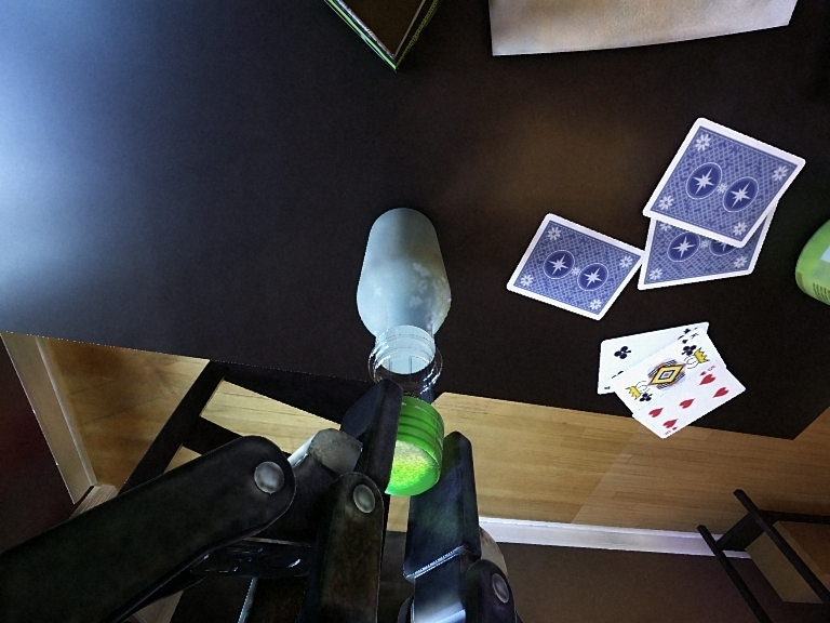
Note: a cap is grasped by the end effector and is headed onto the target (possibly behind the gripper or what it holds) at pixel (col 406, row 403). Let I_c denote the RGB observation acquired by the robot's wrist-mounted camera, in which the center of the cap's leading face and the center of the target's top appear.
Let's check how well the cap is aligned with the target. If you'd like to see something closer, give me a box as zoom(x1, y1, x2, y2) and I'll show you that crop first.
zoom(330, 330, 470, 470)
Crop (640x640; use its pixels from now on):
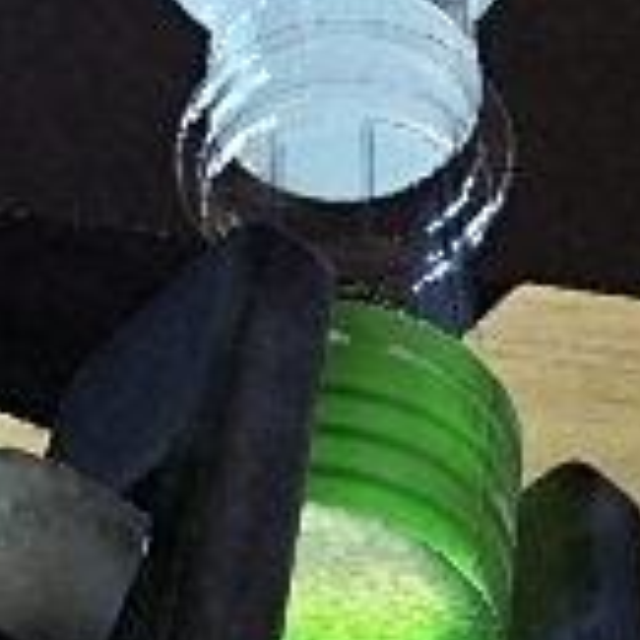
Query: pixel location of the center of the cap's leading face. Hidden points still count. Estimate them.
[344, 428]
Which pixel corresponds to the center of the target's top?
[348, 335]
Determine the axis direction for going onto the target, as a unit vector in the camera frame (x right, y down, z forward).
[-0.03, -0.51, 0.86]
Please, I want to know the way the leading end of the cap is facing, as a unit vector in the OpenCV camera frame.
[0.12, -0.51, 0.85]
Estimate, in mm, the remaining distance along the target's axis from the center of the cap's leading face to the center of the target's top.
8.3 mm
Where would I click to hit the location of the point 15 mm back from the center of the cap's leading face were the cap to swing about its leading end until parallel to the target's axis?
[347, 609]
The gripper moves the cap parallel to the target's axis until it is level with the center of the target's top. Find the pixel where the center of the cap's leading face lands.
[343, 344]
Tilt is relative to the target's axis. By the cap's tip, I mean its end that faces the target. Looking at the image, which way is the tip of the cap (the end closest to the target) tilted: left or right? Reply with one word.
right
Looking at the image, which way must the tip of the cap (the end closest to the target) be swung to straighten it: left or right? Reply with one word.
left
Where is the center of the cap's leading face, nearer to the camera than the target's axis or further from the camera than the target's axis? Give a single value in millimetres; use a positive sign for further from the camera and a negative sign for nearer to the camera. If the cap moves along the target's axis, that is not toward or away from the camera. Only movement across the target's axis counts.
0.9
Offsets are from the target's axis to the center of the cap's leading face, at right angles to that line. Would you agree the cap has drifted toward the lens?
No
